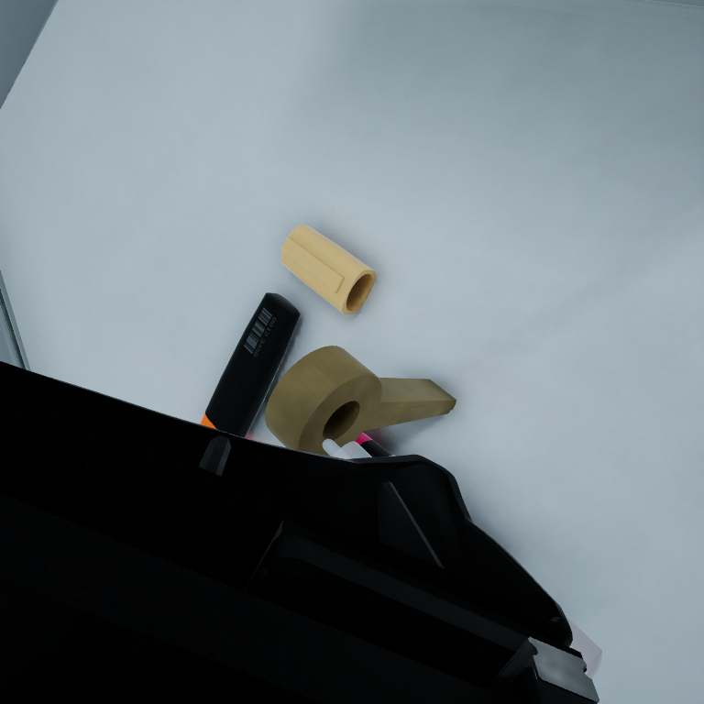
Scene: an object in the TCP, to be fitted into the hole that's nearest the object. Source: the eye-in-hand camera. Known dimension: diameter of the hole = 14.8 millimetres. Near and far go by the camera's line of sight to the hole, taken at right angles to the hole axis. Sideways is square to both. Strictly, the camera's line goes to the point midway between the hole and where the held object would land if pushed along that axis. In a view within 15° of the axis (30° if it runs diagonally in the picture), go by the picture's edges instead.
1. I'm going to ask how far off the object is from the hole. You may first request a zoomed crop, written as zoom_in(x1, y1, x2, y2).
zoom_in(250, 360, 380, 490)
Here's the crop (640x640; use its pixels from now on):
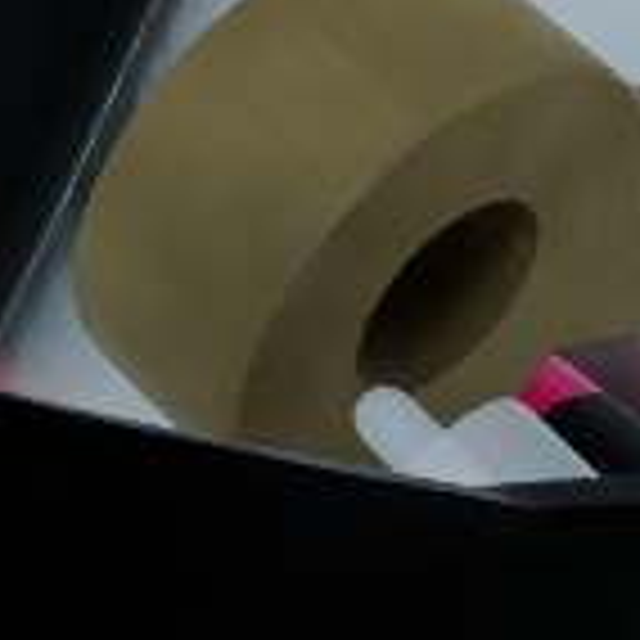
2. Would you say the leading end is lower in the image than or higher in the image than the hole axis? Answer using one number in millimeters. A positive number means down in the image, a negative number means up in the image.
+8
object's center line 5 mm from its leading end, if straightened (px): (418, 448)
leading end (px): (364, 397)
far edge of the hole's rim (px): (487, 336)
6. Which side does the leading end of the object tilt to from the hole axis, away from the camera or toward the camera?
toward
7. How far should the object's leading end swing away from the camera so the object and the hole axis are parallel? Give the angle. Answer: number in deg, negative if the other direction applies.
+4
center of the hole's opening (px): (449, 298)
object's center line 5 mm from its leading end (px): (419, 450)
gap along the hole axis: 0 mm
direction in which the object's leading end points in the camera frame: [-0.68, -0.58, 0.45]
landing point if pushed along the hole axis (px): (360, 393)
